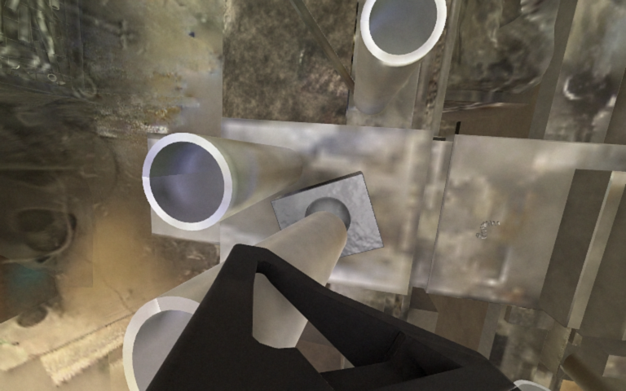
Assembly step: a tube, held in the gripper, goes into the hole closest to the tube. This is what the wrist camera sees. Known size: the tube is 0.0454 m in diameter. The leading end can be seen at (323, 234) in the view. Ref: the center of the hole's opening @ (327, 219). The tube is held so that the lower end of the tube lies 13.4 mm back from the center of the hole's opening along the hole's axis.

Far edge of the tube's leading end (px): (316, 255)
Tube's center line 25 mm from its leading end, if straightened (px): (320, 244)
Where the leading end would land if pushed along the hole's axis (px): (324, 230)
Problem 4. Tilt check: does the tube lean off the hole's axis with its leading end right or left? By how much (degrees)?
8 degrees right
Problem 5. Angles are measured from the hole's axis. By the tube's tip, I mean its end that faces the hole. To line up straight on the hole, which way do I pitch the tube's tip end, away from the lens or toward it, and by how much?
Toward the lens, 3°
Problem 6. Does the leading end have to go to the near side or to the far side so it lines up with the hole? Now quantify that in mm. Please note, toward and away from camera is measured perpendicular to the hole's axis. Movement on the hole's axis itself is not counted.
11.6 mm to the near side
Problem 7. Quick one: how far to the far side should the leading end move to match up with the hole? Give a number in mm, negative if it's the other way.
-11.6
